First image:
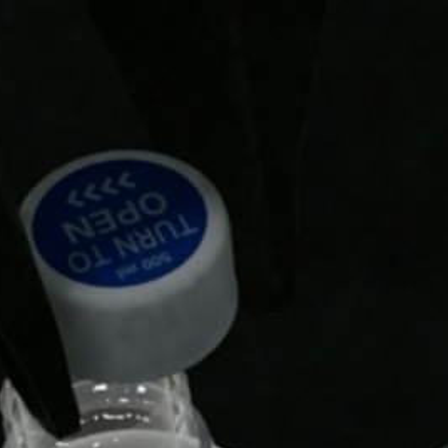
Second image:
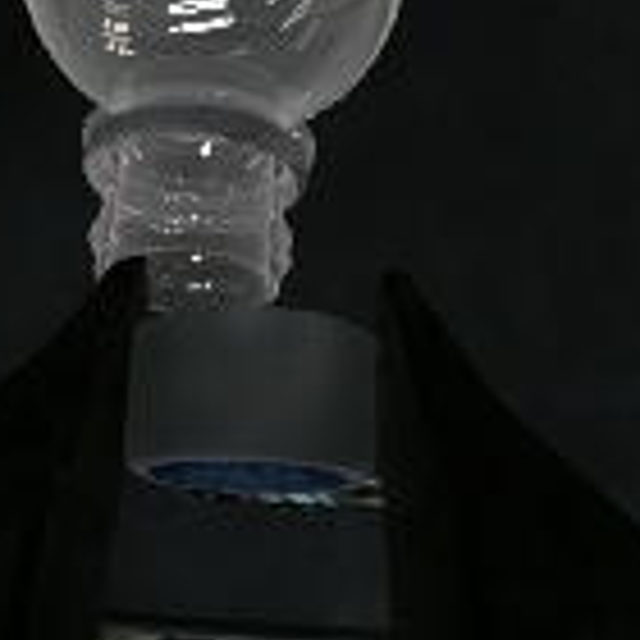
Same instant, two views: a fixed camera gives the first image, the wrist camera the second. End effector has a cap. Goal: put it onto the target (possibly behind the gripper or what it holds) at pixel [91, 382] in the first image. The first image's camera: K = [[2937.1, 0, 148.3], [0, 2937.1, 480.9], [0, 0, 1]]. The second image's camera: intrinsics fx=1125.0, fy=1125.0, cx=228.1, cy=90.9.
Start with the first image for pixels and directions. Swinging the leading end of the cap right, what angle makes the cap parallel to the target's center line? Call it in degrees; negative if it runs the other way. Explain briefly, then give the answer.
Leading end at x=129, y=302
10 mm back along its center line: x=123, y=254
If it were straight, that would be at x=120, y=251
The difference has a component of 2.2 px right
At about 7.14 px/mm, that's 2.2 / 7.14 = 0.3 mm
Its tail end leans asin(0.3 / 10) = 2° that way, so its leading end points left
So: 2
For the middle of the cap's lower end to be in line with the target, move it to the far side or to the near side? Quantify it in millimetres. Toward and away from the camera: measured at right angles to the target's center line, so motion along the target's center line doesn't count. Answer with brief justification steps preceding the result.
The first image: leading end at x=129, y=302, target at x=91, y=382
The second image: leading end at x=254, y=341, target at x=187, y=285
Let g be the gap along the axis, d the offset away from the first image's camera, and s the offset to the right in the first image
s ≈ 7.4 mm
In the first image it looks 10.2 mm out along the axis: 0.7 g + 0.72 d - 0.01 s = 10.2
In the second image it looks 6.4 mm out along the axis: 0.93 g - 0.34 d + 0.12 s = 6.4
Solving: g = 8.2 mm, d = 6.3 mm
So: near side, 6.3 mm
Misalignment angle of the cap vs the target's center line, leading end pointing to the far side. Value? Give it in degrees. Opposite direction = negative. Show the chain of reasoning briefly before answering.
If it were straight, the cap would be seen about 46° from end-on
It's seen about 42° from end-on
Its tail end leans 46 - 42 = 4° to the near side, so its leading end points to the far side
So: 4
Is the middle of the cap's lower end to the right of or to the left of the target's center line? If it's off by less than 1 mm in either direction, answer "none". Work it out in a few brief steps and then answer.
Leading end at x=129, y=302, target at x=91, y=382
Gap along the axis ≈ 8.3 mm
Pushed straight on, it lands at x=136, y=342
Its miss has a component of 51.1 px right
Scale that way ≈ 6.94 px/mm
Offset = 51.1 / 6.94 = 7.4 mm
So: right
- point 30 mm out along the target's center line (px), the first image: x=62, y=230
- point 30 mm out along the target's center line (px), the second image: x=168, y=523
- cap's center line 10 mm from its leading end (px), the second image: x=250, y=422
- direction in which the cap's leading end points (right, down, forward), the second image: [0.05, -0.89, 0.46]
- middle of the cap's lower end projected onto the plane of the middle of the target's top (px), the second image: x=256, y=279
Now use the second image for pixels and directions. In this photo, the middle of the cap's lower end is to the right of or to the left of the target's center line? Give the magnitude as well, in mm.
right, 9.1 mm
